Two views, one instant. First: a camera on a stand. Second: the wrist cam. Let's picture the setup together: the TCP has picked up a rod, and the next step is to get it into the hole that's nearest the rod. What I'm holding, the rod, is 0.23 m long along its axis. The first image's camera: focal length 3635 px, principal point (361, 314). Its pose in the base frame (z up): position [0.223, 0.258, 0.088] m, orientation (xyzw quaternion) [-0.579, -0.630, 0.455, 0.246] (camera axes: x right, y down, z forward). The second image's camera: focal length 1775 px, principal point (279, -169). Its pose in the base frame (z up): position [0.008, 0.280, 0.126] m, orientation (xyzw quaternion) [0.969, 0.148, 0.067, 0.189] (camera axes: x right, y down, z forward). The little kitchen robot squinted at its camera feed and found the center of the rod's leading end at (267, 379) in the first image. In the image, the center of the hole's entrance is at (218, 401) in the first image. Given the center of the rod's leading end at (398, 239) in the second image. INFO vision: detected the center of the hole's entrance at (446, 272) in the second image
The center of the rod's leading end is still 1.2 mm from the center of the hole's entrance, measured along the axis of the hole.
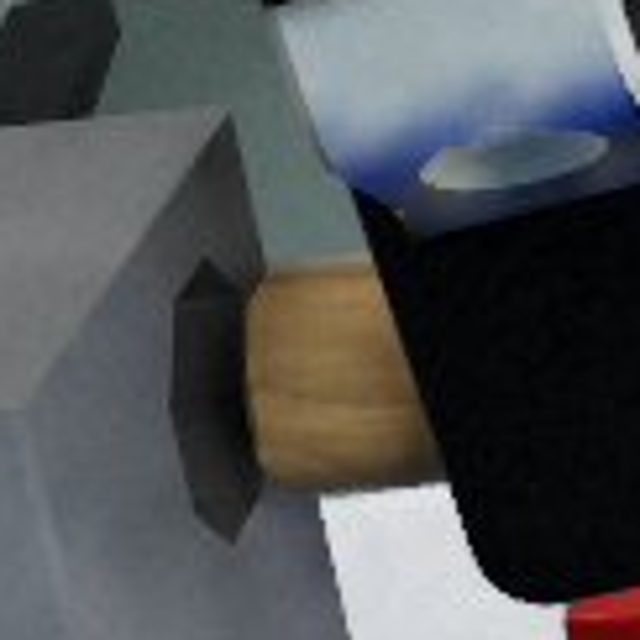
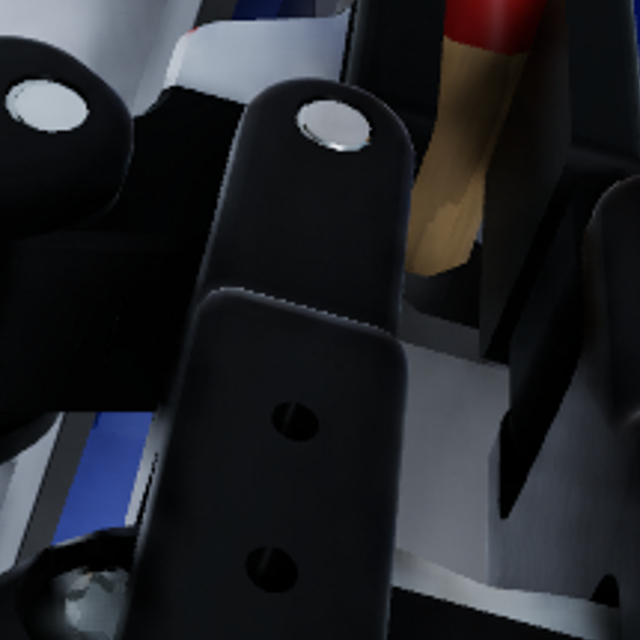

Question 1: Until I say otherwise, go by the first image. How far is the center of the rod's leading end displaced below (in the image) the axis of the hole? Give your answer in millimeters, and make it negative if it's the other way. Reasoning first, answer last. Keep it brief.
Leading end at (267, 379), hole at (218, 401)
Gap along the axis ≈ 1.2 mm
Pushed straight in, it lands at (246, 380)
Its miss has a component of 18.0 px up in the image
Scale that way ≈ 18.3 px/mm
Offset = 18.0 / 18.3 = 1.0 mm
Answer: -1.0
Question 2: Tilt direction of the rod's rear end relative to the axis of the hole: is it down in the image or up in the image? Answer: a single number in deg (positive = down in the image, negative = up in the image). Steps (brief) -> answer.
Leading end at (267, 379)
10 mm back along its center line: (444, 366)
If it were straight, that would be at (441, 364)
The difference has a component of 2.2 px down in the image
At about 18.35 px/mm, that's 2.2 / 18.35 = 0.1 mm
Its rear end leans asin(0.1 / 10) = 1° that way, so its leading end points up in the image
Answer: 1
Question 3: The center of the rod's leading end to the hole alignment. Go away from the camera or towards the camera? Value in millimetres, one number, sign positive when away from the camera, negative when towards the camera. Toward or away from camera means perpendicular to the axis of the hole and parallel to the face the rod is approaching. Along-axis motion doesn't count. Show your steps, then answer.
The first image: leading end at (267, 379), hole at (218, 401)
The second image: leading end at (398, 239), hole at (446, 272)
Let g be the gap along the axis, d the offset away from the first image's camera, and s the offset downward in the first image
s ≈ -1.0 mm
In the first image it looks 2.8 mm out along the axis: 0.94 g + 0.33 d = 2.8
In the second image it looks -5.1 mm across the axis (right is positive): -0.99 d + 0.13 s = -5.1
Solving: g = 1.2 mm, d = 5.0 mm
Answer: -5.0
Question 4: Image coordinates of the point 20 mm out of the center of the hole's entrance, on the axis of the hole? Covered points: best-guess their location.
(578, 371)
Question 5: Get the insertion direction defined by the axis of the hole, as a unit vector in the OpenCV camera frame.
[-0.95, 0.08, 0.29]
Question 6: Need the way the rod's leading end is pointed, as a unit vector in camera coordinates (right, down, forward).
[-0.97, 0.07, 0.23]
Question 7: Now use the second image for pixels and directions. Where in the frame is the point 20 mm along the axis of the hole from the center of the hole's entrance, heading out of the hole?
(525, 89)
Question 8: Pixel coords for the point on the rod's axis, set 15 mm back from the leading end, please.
(447, 97)
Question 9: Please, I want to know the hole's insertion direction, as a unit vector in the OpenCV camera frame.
[-0.31, 0.89, 0.35]
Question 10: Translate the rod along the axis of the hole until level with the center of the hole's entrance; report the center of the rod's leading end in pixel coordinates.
(393, 249)
